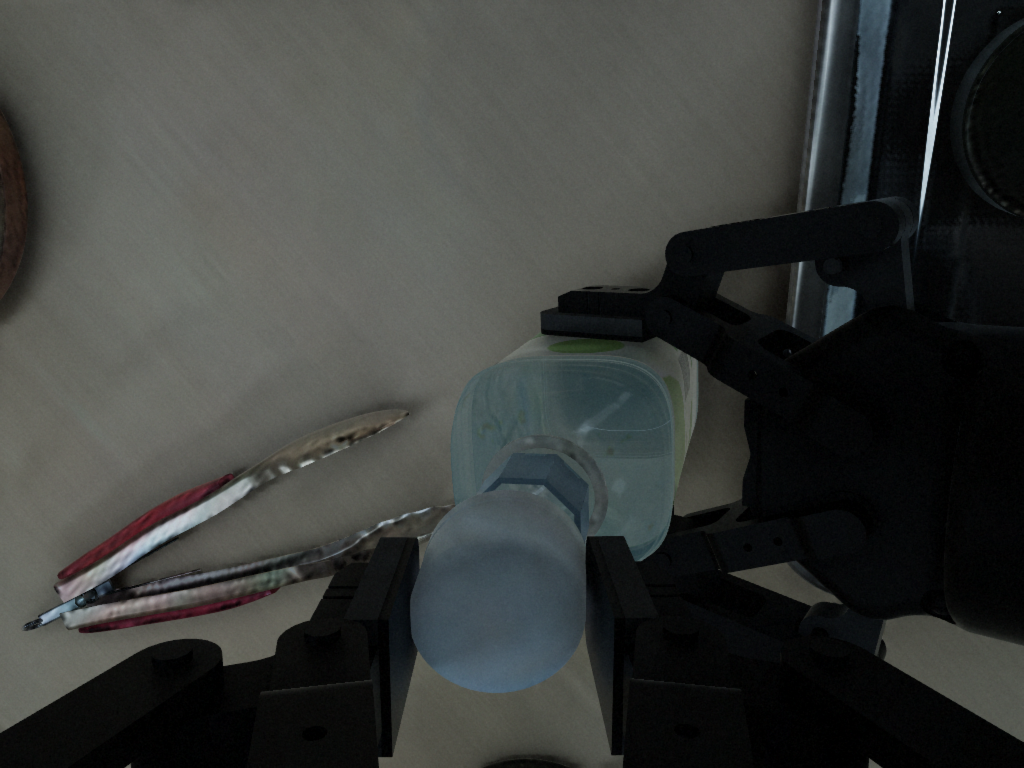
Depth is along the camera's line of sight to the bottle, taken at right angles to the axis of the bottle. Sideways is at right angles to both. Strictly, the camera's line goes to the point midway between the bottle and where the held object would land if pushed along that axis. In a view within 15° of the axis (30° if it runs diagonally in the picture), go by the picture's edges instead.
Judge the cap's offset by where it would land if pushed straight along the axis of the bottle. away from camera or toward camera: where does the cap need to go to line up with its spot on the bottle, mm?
away from camera, 3 mm
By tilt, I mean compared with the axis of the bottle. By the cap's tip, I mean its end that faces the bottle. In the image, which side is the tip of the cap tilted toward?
Left
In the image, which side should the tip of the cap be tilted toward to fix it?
Right
